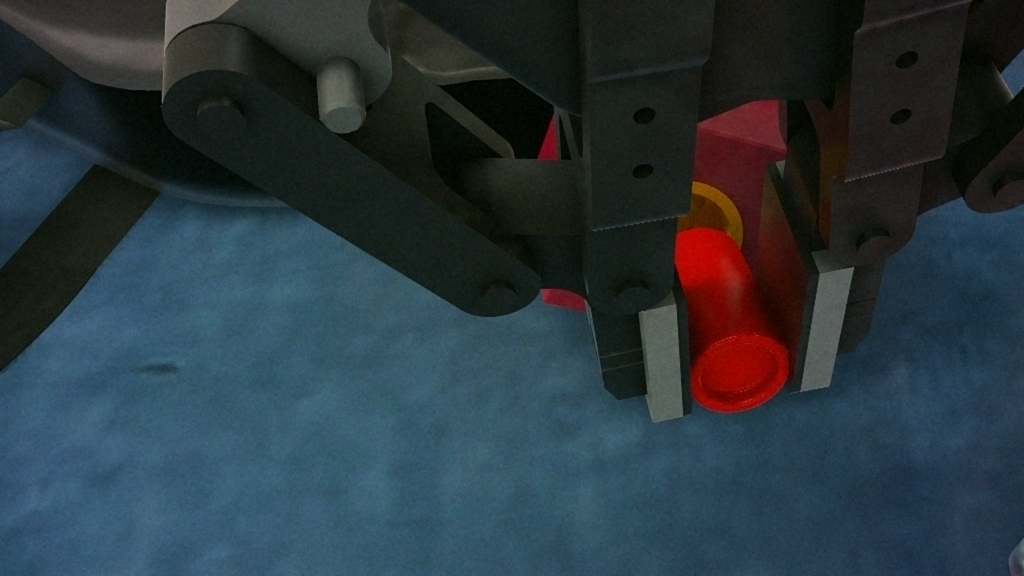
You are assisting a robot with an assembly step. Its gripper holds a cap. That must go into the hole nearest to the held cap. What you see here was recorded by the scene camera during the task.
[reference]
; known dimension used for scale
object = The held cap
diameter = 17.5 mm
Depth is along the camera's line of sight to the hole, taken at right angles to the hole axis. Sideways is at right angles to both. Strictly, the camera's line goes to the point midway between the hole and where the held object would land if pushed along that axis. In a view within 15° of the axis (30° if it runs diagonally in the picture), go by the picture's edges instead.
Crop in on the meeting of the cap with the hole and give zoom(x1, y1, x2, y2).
zoom(550, 100, 880, 430)
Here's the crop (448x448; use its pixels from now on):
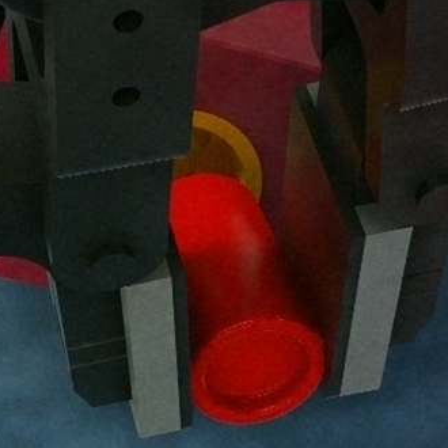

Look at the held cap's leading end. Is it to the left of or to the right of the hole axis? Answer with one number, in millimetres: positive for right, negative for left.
1.9

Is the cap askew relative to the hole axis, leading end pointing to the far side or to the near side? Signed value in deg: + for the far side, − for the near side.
-4

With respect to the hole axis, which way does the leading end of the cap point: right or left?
right
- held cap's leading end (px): (196, 224)
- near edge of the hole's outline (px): (139, 133)
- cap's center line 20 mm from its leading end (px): (234, 316)
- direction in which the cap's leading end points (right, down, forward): [-0.11, -0.61, 0.79]

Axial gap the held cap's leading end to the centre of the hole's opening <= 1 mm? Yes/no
no
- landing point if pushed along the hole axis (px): (180, 190)
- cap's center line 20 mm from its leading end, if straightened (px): (235, 307)
